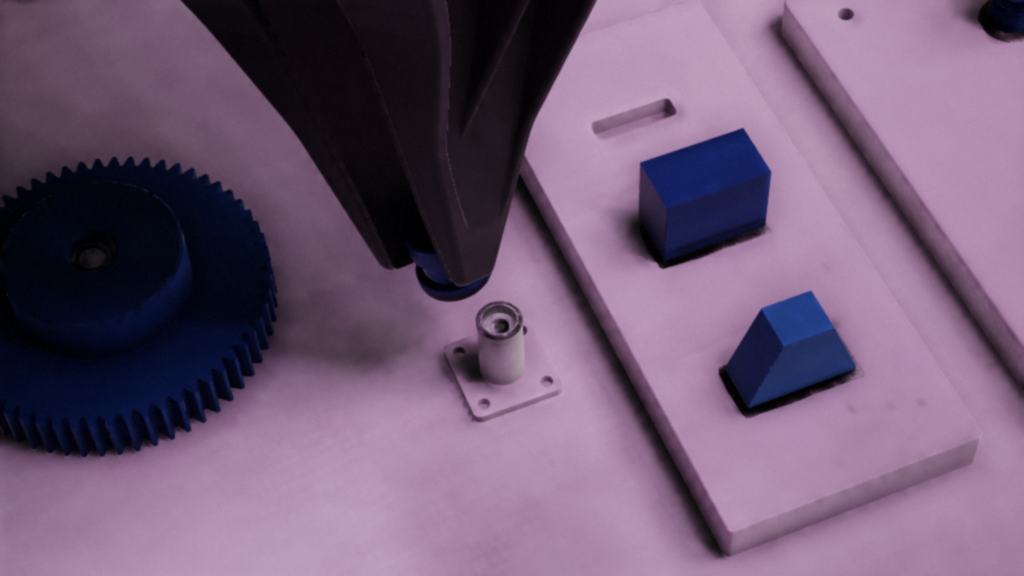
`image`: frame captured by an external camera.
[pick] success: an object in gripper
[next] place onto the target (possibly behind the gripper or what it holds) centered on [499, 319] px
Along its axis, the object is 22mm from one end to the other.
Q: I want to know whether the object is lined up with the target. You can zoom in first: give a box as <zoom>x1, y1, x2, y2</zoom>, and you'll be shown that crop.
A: <zoom>350, 180, 540, 370</zoom>
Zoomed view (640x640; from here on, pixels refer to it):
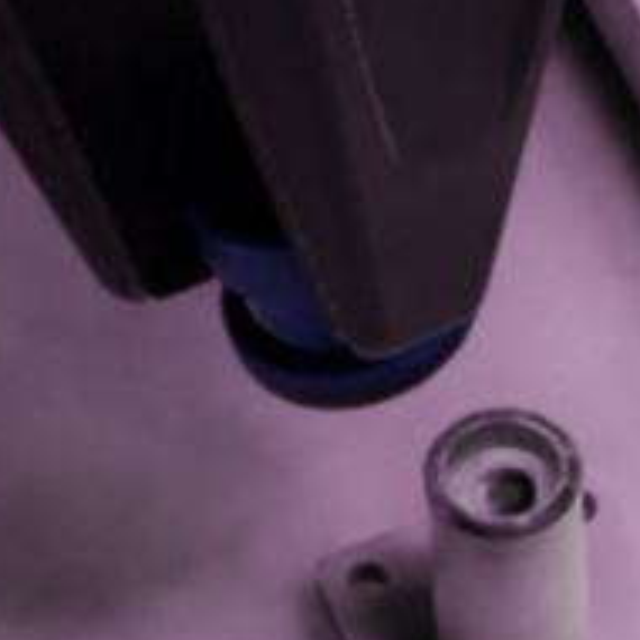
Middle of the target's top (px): x=502, y=468
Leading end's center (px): x=358, y=308
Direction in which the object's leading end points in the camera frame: [0.22, 0.57, 0.79]
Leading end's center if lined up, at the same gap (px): x=499, y=422
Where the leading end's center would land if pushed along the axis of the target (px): x=362, y=355

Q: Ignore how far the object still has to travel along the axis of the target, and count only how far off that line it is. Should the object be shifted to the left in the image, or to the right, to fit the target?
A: It should be shifted to the right.

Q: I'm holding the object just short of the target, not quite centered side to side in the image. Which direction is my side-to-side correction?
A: Rightward.

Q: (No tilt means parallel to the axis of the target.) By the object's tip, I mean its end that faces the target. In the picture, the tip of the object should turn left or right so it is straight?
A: left

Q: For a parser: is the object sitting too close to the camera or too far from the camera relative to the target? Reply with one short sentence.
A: It is too far from the camera.
